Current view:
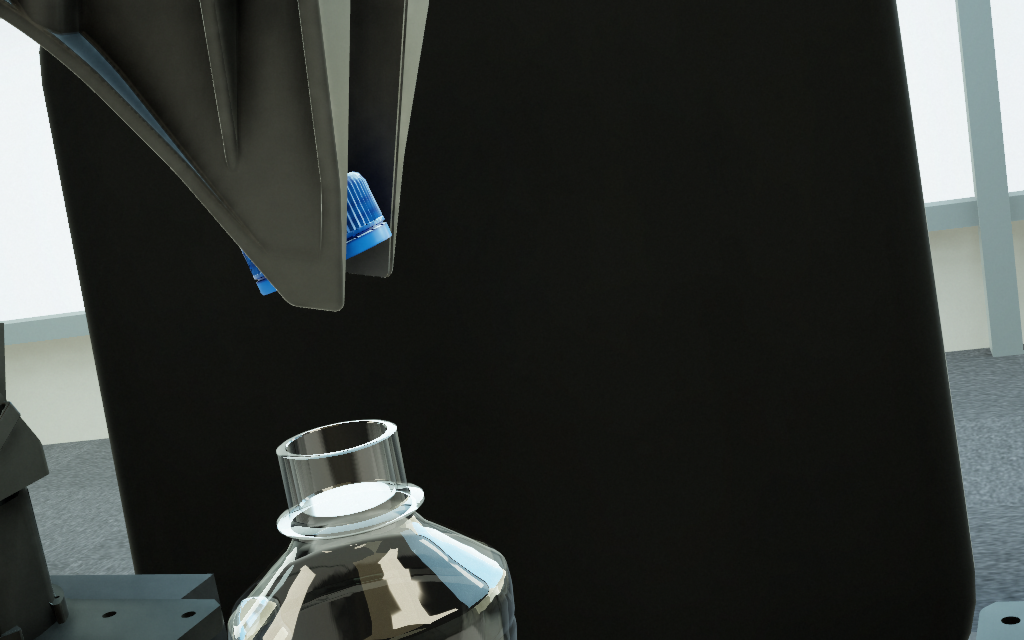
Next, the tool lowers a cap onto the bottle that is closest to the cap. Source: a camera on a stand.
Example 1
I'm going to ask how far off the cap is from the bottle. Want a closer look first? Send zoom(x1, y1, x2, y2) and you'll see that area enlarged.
zoom(120, 180, 480, 540)
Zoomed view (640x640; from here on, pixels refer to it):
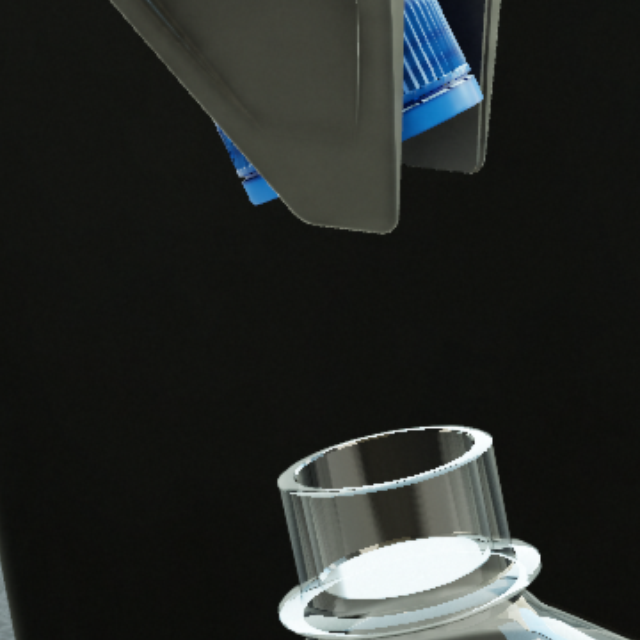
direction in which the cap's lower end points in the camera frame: [0.41, 0.90, 0.13]
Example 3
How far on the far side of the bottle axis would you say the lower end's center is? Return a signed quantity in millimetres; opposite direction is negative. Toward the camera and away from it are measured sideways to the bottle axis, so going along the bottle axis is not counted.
16
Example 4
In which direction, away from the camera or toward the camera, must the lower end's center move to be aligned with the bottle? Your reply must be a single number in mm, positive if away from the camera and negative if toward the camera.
-16
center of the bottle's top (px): (384, 457)
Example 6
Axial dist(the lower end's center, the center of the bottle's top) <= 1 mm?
no
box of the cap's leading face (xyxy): [253, 98, 484, 205]
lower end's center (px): (369, 151)
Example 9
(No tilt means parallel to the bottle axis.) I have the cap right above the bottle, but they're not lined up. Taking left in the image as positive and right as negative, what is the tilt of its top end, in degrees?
14.2°
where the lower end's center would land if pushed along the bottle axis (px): (421, 416)
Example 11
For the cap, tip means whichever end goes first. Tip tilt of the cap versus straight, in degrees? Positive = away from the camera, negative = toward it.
-6.2°
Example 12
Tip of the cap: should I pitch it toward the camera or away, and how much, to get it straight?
Away, 6.2°
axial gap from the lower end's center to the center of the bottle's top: 35 mm
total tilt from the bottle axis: 15.4 degrees
